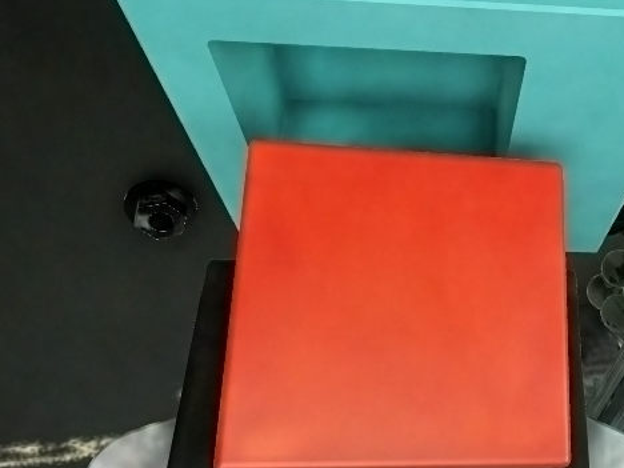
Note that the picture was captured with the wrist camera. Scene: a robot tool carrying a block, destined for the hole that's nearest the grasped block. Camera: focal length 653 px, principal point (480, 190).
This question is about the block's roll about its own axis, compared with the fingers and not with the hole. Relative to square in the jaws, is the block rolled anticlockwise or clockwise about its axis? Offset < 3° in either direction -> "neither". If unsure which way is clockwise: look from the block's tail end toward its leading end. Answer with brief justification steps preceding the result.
Across its leading end, its midline runs from (265, 181) to (525, 198)
Square in the fingers, that would run from (267, 185) to (527, 194)
So it's rolled about 6° clockwise
Answer: Clockwise

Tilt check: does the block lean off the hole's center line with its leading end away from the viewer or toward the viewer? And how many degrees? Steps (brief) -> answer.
If it were straight, the block would be seen about 60° from end-on
It's seen about 74° from end-on
Its tail end leans 74 - 60 = 14° away from the viewer, so its leading end points toward the viewer
Answer: Toward, 14°

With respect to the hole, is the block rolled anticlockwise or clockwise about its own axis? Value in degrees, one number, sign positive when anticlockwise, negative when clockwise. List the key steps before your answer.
Across its leading end, its midline runs from (265, 181) to (525, 198)
Matched to the hole, that would run from (268, 186) to (528, 194)
So it's rolled about 7° clockwise
Answer: -7

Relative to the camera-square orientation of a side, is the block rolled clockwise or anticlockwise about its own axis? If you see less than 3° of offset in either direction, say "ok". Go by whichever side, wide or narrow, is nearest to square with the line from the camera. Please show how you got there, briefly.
Across its leading end, its midline runs from (265, 181) to (525, 198)
Square to the camera, that would run from (267, 184) to (527, 195)
So it's rolled about 4° clockwise
Answer: Clockwise

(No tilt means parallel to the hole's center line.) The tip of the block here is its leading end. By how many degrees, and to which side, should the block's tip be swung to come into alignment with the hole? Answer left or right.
2 degrees, right

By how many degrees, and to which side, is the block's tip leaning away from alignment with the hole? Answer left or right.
2 degrees, left

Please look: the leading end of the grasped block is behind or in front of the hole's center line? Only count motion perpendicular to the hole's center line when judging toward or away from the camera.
Behind

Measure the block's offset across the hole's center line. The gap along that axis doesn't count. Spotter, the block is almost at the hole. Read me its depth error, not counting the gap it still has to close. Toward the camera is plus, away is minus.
-3.8 mm

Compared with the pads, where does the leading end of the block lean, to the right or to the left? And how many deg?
0°
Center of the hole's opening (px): (377, 138)
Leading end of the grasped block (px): (400, 190)
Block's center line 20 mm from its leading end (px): (395, 301)
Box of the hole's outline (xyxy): [205, 39, 527, 206]
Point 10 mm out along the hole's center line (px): (373, 186)
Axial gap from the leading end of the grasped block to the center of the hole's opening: 8.2 mm
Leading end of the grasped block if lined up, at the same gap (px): (374, 177)
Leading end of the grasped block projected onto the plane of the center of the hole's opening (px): (402, 152)
